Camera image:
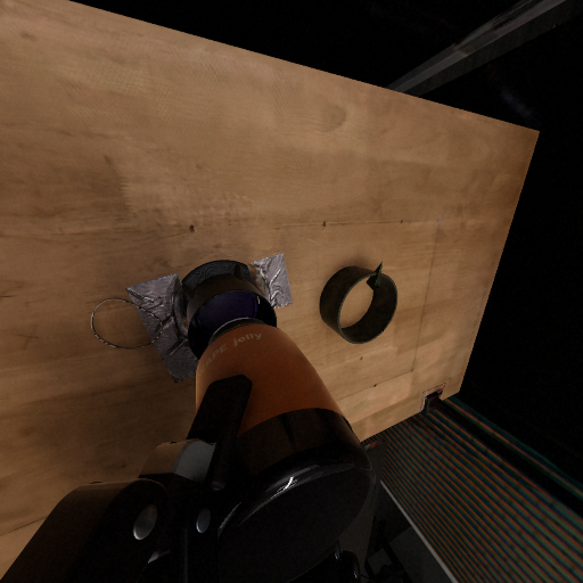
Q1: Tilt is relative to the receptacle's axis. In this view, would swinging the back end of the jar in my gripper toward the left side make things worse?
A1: Yes
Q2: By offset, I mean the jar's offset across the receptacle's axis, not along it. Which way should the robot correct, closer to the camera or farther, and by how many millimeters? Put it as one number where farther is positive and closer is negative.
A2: -3.4 mm
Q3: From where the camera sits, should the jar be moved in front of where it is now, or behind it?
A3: in front
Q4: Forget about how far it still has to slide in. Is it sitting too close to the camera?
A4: No
